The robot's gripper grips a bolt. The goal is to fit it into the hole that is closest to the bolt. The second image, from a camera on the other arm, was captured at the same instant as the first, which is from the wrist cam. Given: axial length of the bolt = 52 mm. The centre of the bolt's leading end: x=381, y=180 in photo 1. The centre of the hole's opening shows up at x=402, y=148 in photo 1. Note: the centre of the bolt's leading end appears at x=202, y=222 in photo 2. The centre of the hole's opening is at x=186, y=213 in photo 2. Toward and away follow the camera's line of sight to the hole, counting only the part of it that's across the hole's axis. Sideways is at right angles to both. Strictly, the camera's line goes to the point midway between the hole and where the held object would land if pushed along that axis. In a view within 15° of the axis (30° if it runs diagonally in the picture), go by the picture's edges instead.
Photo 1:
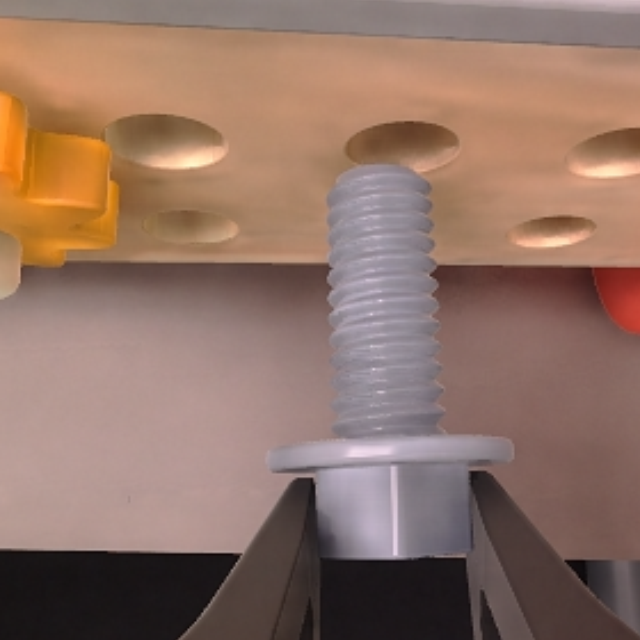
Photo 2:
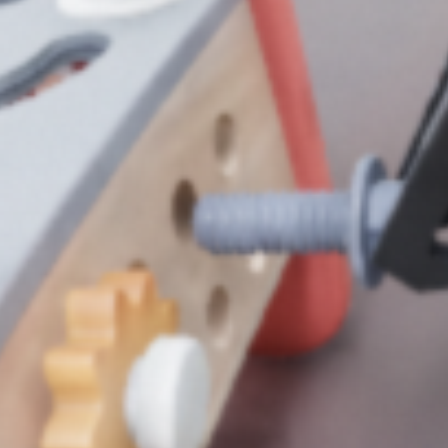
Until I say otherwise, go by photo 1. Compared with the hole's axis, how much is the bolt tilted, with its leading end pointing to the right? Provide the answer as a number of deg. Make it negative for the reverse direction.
-0.4
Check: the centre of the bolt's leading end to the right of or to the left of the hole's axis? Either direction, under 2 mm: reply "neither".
Left
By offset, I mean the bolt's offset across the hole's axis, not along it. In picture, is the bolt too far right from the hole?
No
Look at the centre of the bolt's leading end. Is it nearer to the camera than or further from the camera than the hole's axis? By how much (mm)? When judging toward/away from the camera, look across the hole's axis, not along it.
Further, 0.7 mm
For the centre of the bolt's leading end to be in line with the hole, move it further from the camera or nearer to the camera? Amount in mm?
Nearer, 0.7 mm
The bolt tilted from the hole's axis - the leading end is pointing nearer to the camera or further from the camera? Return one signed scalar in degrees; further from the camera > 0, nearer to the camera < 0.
-2.4
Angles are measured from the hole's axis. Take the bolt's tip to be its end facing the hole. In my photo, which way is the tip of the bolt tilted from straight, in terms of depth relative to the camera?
Toward the camera
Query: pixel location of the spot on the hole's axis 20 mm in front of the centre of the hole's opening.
x=408, y=274
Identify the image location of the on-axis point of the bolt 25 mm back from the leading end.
x=388, y=345
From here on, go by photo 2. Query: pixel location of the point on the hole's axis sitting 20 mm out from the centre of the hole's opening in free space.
x=266, y=208
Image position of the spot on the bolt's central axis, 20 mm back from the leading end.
x=285, y=220
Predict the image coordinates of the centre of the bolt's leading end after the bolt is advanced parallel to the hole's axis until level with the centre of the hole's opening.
x=183, y=223
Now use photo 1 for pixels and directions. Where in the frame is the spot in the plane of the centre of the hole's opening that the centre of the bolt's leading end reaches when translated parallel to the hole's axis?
x=380, y=152
